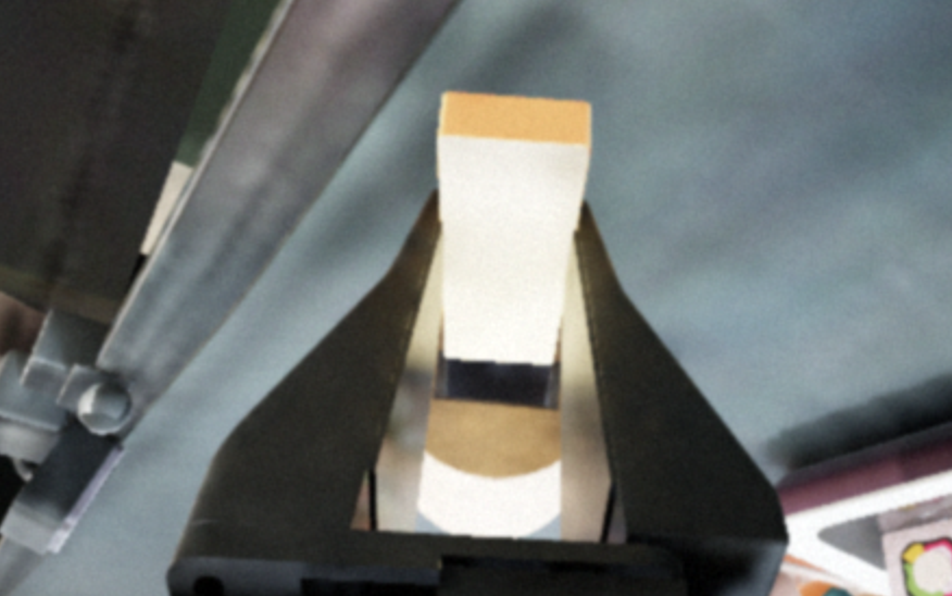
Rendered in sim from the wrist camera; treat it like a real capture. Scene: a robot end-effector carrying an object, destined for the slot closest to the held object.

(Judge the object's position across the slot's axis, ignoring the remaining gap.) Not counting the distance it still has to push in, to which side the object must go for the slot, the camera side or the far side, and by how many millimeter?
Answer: To the far side, 4.3 mm.
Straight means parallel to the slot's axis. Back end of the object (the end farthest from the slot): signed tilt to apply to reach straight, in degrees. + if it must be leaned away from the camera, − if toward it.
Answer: 2.0°
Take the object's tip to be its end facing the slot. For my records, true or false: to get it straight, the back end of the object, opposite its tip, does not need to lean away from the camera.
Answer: False
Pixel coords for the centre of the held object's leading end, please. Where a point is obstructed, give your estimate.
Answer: [499, 343]
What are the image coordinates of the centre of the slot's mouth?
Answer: [498, 379]
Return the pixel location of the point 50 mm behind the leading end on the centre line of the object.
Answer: [509, 212]
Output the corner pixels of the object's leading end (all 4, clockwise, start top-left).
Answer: [447, 321], [553, 328], [552, 365], [444, 358]
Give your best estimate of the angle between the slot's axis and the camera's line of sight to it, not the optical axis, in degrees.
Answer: 28.5 degrees
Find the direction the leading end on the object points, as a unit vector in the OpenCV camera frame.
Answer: [-0.07, 0.54, 0.84]
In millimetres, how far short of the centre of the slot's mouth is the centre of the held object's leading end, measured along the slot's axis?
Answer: 25.4 mm
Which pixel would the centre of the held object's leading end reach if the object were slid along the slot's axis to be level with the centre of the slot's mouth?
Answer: [494, 395]
